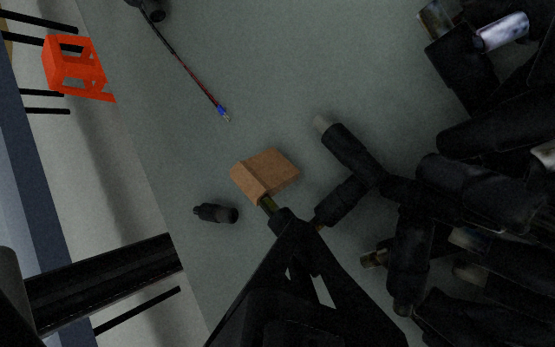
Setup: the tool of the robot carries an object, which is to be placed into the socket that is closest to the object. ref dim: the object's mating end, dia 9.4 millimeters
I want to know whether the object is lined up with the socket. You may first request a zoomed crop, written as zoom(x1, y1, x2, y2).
zoom(200, 160, 300, 260)
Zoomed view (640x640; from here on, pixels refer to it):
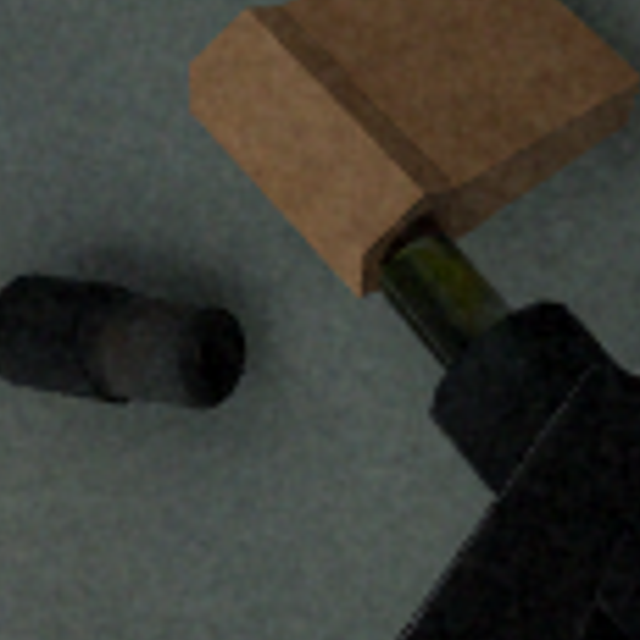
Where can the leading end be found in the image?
(411, 260)
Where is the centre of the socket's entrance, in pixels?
(417, 240)
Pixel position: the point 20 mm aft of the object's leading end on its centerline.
(532, 401)
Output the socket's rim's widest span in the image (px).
93 px
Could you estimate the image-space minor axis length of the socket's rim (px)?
35 px
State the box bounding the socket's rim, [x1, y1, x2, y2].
[379, 205, 453, 274]
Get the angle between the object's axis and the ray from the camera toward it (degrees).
68°
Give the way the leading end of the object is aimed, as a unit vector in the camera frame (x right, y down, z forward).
[-0.62, -0.66, 0.42]
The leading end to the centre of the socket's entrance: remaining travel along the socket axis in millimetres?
2.3 mm
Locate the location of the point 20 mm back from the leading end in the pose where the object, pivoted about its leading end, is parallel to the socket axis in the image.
(538, 396)
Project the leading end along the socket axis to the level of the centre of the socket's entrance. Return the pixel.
(397, 245)
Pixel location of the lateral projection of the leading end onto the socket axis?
(431, 255)
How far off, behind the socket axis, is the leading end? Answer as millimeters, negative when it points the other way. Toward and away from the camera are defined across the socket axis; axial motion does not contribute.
-2.5
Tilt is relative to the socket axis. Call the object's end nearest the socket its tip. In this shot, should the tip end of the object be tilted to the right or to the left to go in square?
It should be tilted to the left.
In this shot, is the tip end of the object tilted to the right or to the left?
It's tilted to the right.
